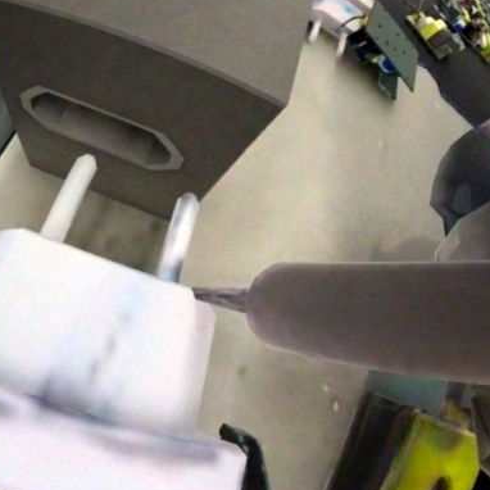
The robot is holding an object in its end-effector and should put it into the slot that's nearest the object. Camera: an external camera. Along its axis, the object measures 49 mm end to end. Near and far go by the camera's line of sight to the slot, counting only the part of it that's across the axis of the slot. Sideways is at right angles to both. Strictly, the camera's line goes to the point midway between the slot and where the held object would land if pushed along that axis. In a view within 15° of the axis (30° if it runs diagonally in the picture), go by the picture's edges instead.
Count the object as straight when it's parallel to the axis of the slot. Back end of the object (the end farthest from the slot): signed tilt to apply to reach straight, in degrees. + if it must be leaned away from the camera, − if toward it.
12°
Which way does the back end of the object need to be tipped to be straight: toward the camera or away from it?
The back end needs to be tipped away from the camera.
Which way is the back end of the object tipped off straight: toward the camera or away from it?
The back end is tipped toward the camera.
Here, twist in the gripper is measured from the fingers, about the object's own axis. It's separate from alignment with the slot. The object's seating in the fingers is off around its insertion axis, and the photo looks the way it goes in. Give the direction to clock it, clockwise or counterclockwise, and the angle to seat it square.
clockwise, 2°
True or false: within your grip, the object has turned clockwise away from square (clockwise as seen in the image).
False
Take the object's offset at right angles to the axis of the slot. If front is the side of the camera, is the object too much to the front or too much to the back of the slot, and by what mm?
Too much to the front, 18 mm.
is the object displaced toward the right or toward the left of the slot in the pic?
toward the right
